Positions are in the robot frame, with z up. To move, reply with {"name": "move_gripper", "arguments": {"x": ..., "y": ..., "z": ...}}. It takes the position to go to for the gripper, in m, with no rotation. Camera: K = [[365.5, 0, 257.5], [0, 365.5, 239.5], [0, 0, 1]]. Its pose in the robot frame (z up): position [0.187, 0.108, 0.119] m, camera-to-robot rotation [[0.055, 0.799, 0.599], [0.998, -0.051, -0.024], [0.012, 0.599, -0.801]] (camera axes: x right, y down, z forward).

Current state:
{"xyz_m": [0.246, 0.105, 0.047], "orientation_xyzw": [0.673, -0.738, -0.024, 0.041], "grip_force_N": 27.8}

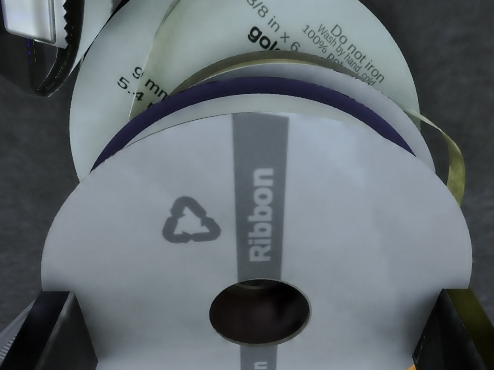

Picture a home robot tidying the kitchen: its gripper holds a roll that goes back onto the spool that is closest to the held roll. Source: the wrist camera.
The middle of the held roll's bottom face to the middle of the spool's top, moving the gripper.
{"name": "move_gripper", "arguments": {"x": 0.246, "y": 0.110, "z": 0.038}}
